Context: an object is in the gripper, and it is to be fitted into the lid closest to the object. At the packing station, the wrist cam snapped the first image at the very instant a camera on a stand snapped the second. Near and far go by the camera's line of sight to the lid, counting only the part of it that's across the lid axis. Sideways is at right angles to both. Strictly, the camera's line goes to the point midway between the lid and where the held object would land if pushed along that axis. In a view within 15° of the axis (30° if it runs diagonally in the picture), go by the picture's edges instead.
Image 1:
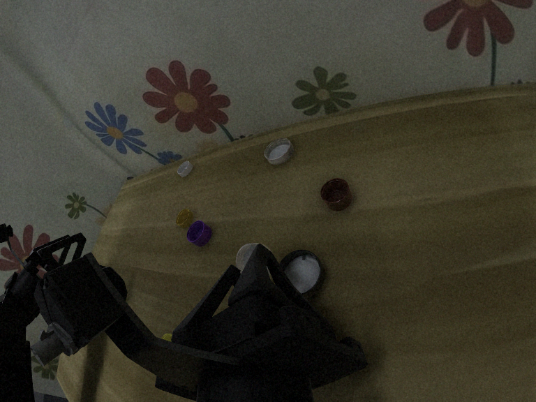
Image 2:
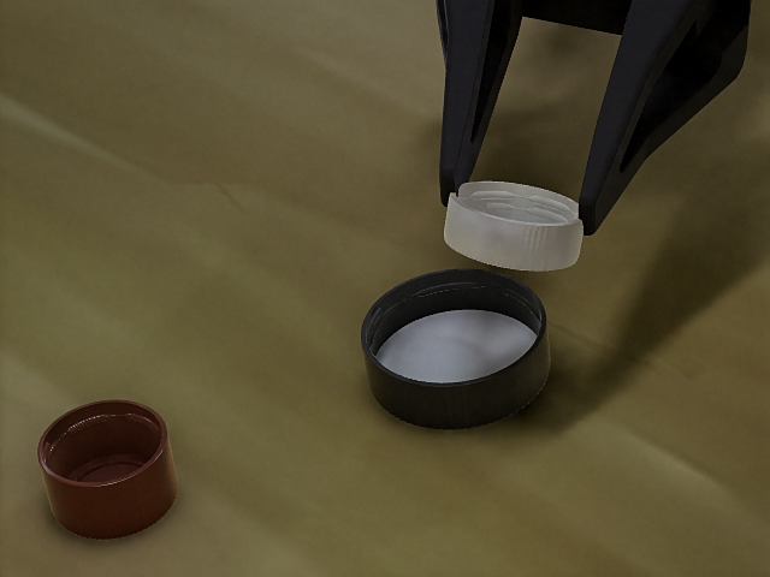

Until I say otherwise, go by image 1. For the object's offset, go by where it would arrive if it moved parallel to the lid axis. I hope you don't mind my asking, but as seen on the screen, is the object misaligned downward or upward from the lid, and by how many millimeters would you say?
Downward, 11.8 mm

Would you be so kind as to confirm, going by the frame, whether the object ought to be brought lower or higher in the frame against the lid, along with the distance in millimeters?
Higher, 11.8 mm

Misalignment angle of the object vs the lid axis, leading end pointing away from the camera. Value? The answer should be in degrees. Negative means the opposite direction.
16

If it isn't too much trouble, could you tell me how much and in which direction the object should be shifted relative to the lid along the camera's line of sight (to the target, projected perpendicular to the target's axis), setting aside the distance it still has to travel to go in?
17.9 mm toward the camera

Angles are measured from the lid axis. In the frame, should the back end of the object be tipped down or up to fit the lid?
up

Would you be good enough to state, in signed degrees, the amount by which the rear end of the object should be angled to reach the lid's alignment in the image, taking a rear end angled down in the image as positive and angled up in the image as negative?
-19°
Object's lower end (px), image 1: [258, 261]
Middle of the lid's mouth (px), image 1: [297, 272]
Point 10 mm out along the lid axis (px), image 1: [293, 268]
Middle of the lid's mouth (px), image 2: [453, 325]
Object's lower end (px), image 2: [510, 249]
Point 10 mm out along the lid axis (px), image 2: [448, 291]
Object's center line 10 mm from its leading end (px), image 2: [517, 206]
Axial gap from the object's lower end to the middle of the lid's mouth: 31.8 mm
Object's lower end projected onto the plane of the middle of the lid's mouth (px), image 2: [523, 359]
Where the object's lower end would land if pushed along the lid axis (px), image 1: [276, 273]

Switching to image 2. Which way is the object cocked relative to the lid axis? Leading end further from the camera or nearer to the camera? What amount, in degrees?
19 degrees nearer

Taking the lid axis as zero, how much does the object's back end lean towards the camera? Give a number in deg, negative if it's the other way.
-19
